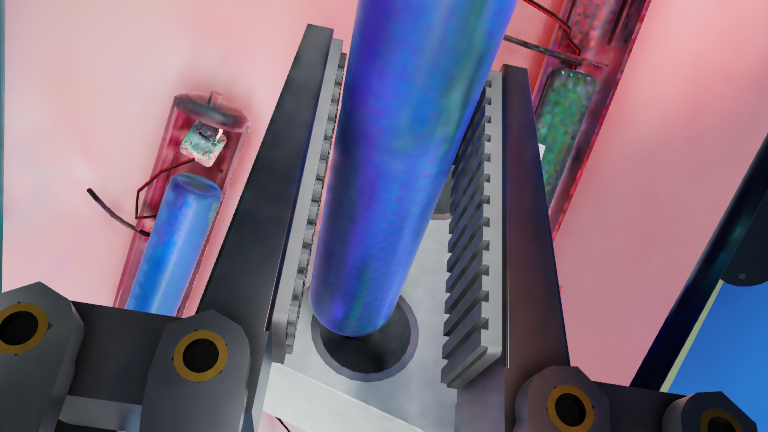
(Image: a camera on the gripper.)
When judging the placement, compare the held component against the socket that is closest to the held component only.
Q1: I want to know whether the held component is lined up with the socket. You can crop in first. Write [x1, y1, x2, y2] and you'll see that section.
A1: [200, 32, 600, 432]
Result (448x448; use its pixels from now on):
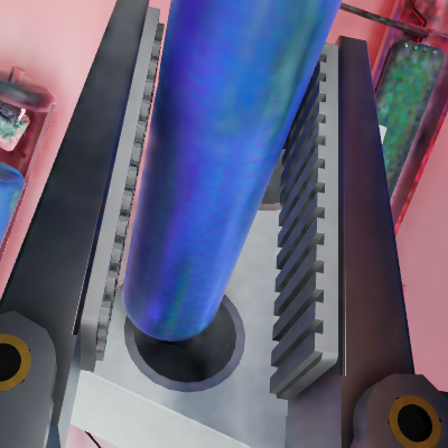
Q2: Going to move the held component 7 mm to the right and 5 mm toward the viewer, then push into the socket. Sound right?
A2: No. Swing the held component's back end 4 degrees toward the viewer, pivoting on its leading end. Then make that move, and slide it straight in.
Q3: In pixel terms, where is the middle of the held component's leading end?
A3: (169, 301)
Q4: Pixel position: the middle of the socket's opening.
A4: (185, 331)
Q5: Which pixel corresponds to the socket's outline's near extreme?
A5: (168, 379)
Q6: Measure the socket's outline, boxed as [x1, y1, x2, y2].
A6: [133, 285, 236, 382]
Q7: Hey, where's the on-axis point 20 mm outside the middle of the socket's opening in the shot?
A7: (200, 296)
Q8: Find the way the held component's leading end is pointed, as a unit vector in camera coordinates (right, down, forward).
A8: [-0.19, 0.62, 0.76]
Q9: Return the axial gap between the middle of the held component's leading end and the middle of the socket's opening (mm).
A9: 2
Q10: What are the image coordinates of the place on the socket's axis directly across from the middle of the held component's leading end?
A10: (187, 328)
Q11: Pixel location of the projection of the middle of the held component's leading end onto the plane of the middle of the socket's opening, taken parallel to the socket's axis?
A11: (168, 305)
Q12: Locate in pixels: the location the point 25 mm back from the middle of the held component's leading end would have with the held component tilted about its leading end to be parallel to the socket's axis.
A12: (185, 252)
